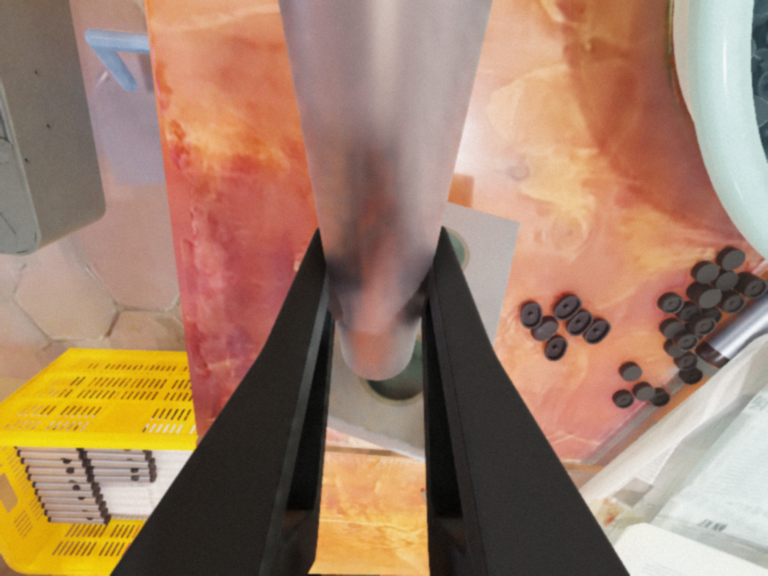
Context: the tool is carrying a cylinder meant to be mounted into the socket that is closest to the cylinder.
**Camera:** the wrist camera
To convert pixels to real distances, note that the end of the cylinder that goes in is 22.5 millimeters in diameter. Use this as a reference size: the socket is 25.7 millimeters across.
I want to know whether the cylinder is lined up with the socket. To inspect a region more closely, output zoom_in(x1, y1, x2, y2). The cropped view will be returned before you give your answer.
zoom_in(240, 130, 600, 490)
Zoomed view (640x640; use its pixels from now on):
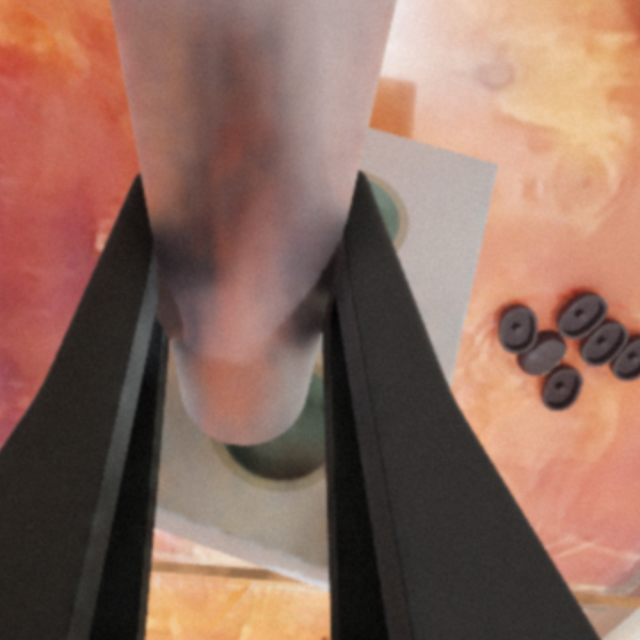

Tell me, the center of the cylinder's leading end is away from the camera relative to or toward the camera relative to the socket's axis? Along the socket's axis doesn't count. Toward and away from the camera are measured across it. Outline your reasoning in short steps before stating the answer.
Leading end at [244, 383], socket at [279, 418]
Gap along the axis ≈ 24.8 mm
Pushed straight in, it lands at [240, 427]
Its miss has a component of 15.7 px toward the camera
Scale that way ≈ 4.64 px/mm
Offset = 15.7 / 4.64 = 3.4 mm
Answer: Toward

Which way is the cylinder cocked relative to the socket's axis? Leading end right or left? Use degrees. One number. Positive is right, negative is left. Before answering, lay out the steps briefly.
Leading end at [244, 383]
50 mm back along its center line: [247, 226]
If it were straight, that would be at [258, 227]
The difference has a component of 10.7 px left
At about 8.39 px/mm, that's 10.7 / 8.39 = 1.3 mm
Its rear end leans asin(1.3 / 50) = 1° that way, so its leading end points right
Answer: 1

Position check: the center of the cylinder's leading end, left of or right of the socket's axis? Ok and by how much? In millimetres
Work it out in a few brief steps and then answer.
Leading end at [244, 383], socket at [279, 418]
Gap along the axis ≈ 24.8 mm
Pushed straight in, it lands at [240, 427]
Its miss has a component of 37.9 px left
Scale that way ≈ 4.82 px/mm
Offset = 37.9 / 4.82 = 7.9 mm
Answer: Left, 7.9 mm
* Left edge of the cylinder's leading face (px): [181, 373]
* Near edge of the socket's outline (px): [270, 479]
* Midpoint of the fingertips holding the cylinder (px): [248, 192]
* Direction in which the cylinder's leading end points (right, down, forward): [-0.02, 0.49, 0.87]
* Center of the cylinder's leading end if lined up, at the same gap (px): [290, 373]
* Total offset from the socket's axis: 8.6 mm
